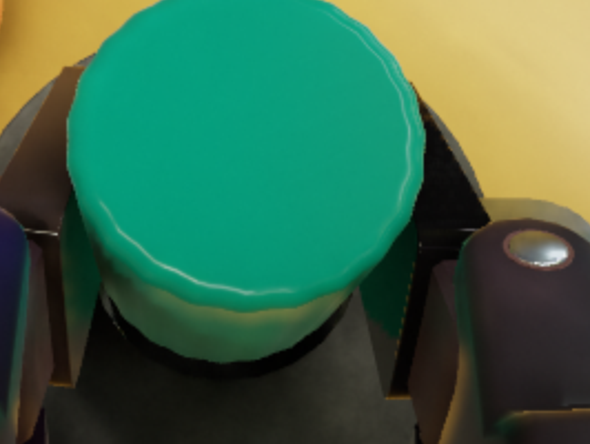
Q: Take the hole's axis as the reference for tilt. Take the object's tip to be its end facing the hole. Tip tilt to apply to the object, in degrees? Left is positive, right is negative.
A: -3°
